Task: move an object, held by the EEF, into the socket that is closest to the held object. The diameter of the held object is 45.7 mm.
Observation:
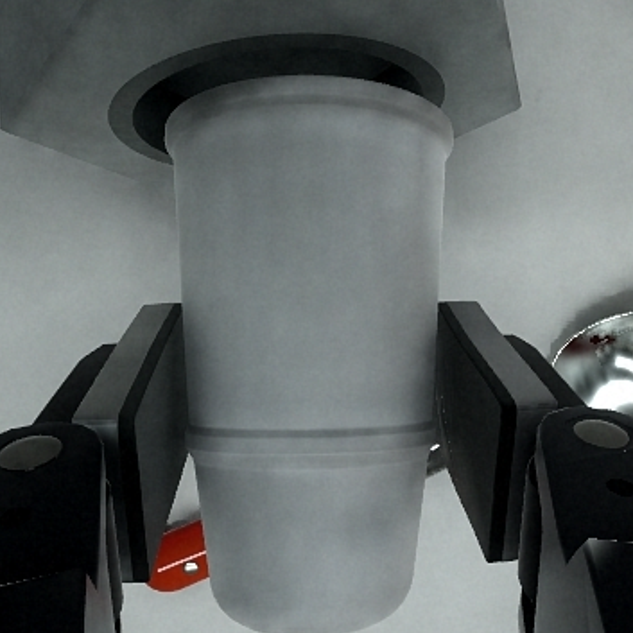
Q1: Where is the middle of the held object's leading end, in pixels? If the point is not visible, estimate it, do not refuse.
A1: (310, 138)

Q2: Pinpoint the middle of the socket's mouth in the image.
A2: (281, 120)

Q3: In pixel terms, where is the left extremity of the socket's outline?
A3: (138, 134)

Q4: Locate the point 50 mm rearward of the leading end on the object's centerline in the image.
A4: (312, 455)

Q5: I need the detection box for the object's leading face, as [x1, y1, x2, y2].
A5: [165, 73, 452, 181]

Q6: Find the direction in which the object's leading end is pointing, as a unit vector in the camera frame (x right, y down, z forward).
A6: [-0.01, -0.99, 0.16]

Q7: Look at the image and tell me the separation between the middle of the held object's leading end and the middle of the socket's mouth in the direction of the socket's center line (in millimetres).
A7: 3.6 mm

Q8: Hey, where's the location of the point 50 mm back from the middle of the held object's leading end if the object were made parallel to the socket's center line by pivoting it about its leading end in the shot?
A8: (347, 452)

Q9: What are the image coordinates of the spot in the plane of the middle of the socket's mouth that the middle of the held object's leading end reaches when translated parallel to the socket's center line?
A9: (308, 118)

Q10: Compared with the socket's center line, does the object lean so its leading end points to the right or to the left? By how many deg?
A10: right, 6.2°

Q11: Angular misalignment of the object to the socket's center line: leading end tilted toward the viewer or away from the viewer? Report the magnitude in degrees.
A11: away, 0.3°

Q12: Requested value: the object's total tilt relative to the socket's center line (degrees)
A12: 6.2°
